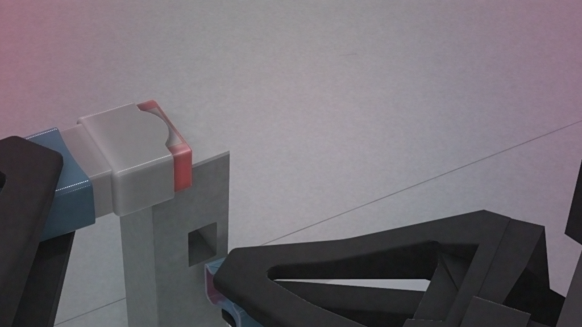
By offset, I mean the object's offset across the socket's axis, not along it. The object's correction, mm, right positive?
1.6 mm

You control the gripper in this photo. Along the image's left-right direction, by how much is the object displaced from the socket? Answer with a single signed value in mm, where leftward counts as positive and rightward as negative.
+1.6 mm

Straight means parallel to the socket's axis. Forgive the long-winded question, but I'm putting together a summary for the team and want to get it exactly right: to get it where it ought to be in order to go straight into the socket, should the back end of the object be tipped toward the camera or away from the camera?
Away

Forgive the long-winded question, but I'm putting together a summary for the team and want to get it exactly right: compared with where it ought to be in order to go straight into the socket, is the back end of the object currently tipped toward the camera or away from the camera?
Toward

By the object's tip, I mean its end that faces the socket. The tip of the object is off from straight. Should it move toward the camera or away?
toward
